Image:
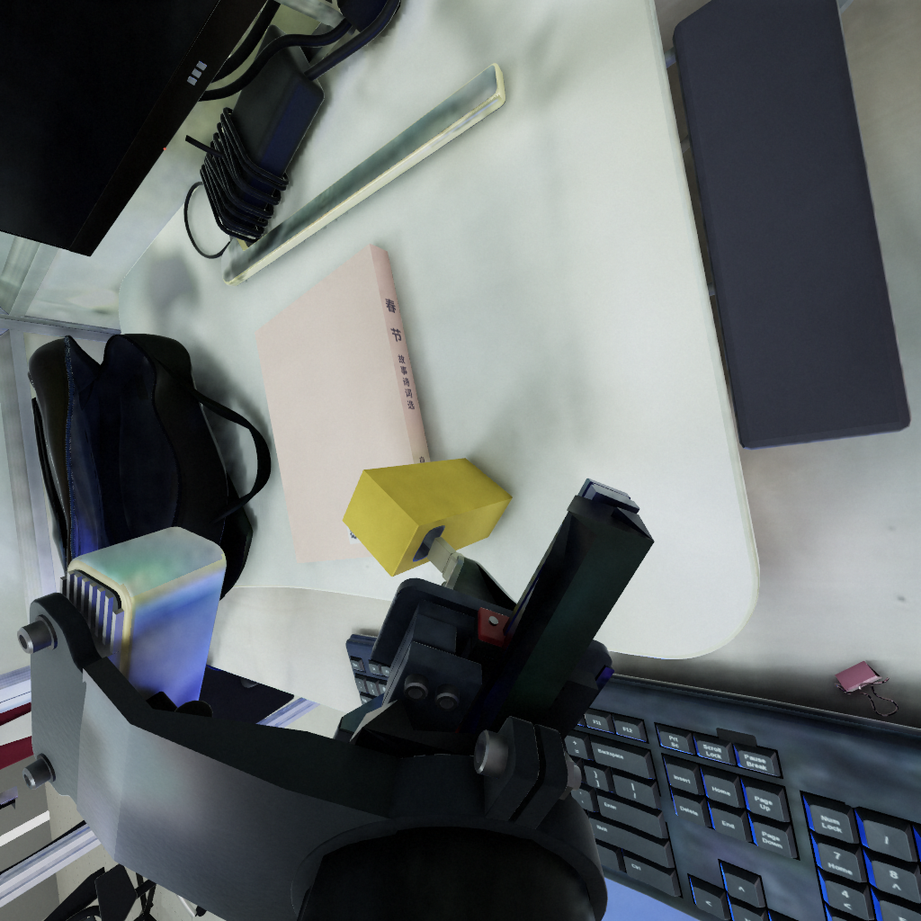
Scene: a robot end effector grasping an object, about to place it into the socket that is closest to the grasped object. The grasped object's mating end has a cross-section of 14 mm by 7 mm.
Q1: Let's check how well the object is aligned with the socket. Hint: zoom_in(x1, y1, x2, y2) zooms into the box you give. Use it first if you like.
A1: zoom_in(390, 480, 490, 580)
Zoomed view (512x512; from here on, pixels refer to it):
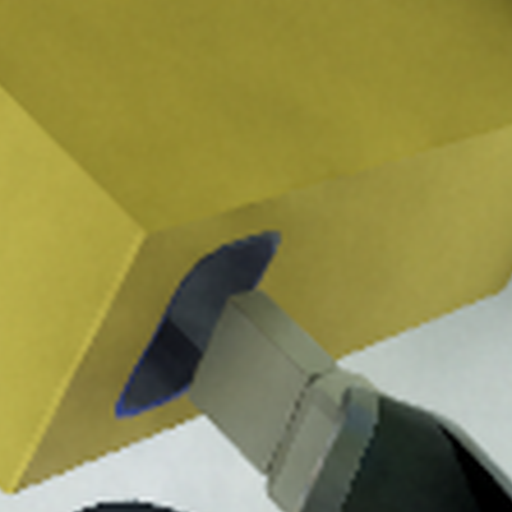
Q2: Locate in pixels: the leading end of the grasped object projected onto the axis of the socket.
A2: (218, 345)
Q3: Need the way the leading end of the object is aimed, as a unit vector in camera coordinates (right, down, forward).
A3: [-0.65, -0.50, 0.57]
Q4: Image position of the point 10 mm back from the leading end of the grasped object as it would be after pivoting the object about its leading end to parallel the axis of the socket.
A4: (293, 414)
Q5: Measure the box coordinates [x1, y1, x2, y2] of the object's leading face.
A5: [182, 286, 261, 396]
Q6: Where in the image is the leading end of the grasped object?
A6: (222, 341)
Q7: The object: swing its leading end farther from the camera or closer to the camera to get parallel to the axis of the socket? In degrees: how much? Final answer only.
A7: closer, 8°
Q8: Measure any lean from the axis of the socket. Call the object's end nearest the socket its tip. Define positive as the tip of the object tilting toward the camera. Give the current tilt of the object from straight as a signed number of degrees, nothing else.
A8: -8
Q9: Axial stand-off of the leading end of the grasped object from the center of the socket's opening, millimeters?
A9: 2.9 mm
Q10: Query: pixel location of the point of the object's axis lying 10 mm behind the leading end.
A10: (289, 409)
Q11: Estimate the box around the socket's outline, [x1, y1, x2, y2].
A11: [111, 232, 283, 418]
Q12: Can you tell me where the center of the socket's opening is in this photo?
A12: (198, 324)
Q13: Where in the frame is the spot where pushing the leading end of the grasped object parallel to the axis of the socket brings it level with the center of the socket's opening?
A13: (202, 321)
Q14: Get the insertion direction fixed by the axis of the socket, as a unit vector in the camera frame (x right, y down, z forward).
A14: [-0.68, -0.57, 0.45]
